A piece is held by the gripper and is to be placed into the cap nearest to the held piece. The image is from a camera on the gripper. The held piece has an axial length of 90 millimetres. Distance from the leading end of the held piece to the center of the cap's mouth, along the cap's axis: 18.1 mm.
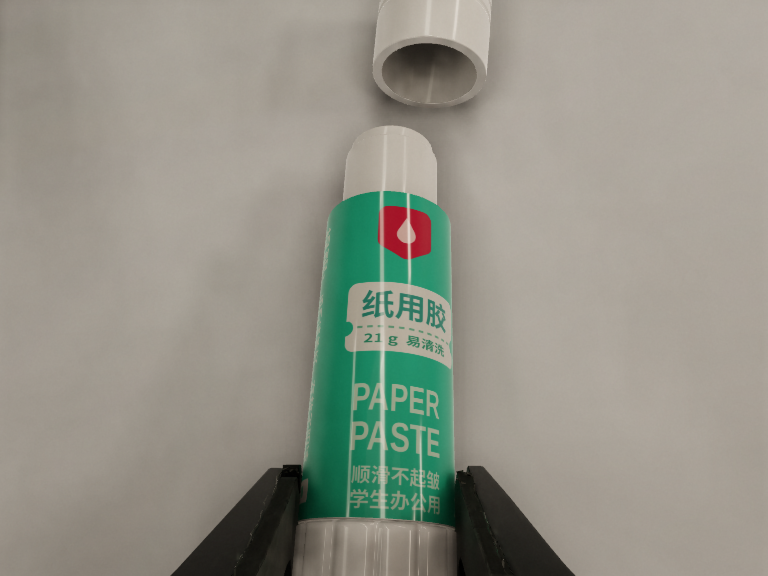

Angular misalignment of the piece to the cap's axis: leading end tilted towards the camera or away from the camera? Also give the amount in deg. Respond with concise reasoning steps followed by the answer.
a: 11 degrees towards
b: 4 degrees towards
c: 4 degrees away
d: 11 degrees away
If it were straight, the piece would be seen about 61° from end-on
It's seen about 50° from end-on
Its tail end leans 61 - 50 = 11° towards the camera, so its leading end points away from the camera
Answer: d
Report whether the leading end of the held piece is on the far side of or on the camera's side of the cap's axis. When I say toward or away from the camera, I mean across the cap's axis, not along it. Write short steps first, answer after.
Leading end at [391, 153], cap at [428, 75]
Gap along the axis ≈ 18.1 mm
Pushed straight in, it lands at [399, 81]
Its miss has a component of 8.6 px away from the camera
Scale that way ≈ 2.78 px/mm
Offset = 8.6 / 2.78 = 3.1 mm
Answer: far side
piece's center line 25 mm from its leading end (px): [387, 252]
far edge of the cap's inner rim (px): [425, 103]
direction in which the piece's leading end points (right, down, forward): [0.04, -0.89, 0.46]
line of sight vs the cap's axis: 54 degrees
